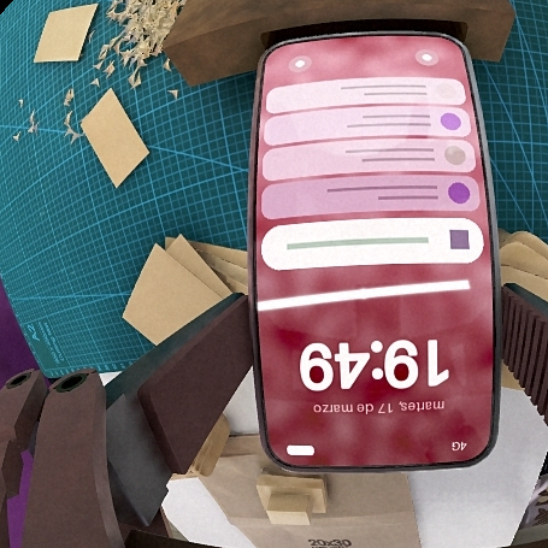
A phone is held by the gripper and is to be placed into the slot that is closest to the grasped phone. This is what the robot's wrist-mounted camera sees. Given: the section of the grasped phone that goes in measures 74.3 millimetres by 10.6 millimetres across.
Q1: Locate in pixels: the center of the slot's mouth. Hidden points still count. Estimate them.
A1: (363, 31)

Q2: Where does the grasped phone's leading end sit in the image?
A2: (363, 39)

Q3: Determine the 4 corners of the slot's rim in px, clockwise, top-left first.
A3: (258, 33), (469, 22), (464, 44), (266, 54)

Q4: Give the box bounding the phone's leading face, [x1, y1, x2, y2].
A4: [275, 31, 450, 56]

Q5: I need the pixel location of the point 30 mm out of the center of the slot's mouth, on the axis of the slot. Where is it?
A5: (364, 80)

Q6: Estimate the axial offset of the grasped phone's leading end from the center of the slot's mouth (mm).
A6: 2.6

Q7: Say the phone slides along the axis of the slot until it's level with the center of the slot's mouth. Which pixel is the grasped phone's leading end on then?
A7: (363, 35)

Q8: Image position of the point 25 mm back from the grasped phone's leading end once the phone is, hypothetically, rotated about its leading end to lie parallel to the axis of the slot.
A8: (364, 80)

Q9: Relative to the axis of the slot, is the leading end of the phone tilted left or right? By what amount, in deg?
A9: 1 degree left

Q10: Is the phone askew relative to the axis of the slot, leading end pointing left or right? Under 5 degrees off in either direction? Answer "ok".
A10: ok

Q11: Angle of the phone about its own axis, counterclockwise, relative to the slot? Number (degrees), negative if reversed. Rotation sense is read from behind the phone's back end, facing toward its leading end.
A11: -1

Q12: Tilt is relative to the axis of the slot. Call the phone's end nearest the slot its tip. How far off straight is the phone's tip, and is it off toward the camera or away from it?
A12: 8°, toward the camera

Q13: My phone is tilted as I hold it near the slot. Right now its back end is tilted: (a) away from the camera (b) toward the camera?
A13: a

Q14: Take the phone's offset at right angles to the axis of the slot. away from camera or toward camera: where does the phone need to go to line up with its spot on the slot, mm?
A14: toward camera, 2.1 mm
